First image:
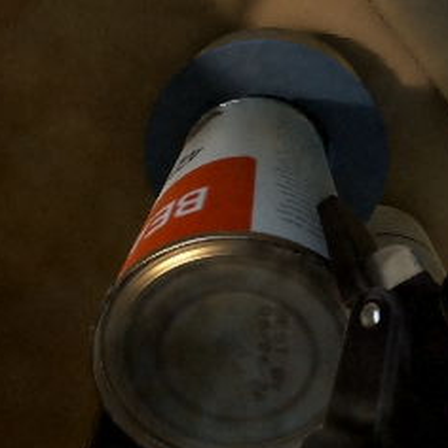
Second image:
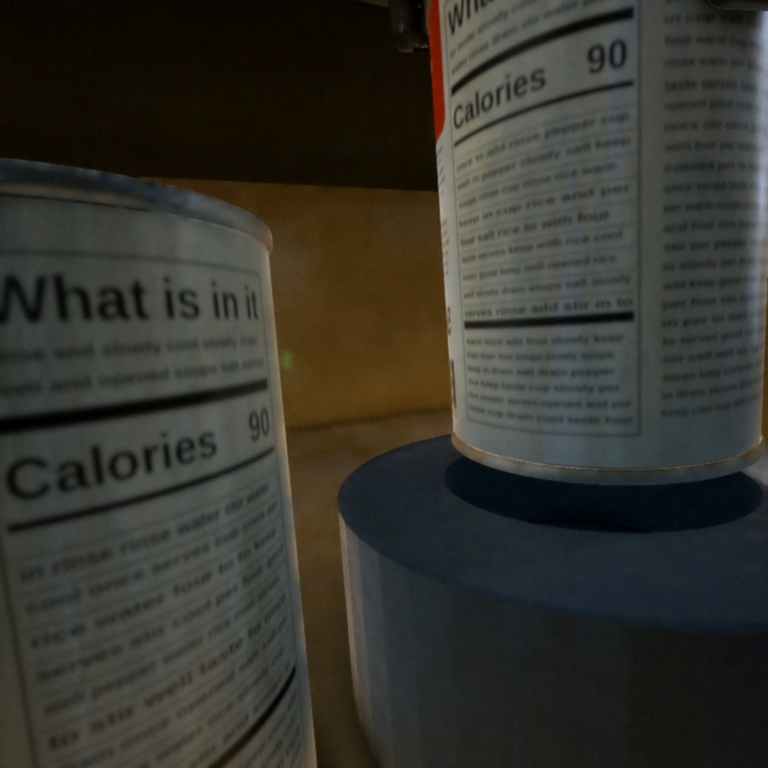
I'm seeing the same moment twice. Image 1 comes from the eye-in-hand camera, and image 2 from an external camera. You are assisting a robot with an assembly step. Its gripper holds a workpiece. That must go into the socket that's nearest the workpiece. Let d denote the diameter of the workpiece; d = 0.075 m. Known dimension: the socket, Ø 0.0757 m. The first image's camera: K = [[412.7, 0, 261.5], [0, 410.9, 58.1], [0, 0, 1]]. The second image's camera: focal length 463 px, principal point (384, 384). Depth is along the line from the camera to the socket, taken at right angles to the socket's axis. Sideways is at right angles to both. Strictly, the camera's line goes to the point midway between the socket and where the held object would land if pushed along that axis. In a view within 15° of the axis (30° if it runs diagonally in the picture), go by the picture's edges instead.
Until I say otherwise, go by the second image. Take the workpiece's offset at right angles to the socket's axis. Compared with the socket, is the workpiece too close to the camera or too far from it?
Too far

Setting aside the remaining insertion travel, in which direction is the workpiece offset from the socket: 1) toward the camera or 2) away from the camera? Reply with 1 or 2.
2

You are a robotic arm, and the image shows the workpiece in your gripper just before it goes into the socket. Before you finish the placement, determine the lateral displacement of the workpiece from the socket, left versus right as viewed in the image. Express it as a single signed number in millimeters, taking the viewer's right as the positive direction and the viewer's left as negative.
+1.6 mm

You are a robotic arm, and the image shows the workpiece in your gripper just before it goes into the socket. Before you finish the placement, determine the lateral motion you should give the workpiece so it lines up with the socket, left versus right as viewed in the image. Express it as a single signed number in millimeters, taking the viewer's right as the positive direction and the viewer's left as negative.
-1.6 mm

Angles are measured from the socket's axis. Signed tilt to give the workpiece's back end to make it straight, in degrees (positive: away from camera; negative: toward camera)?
+3°
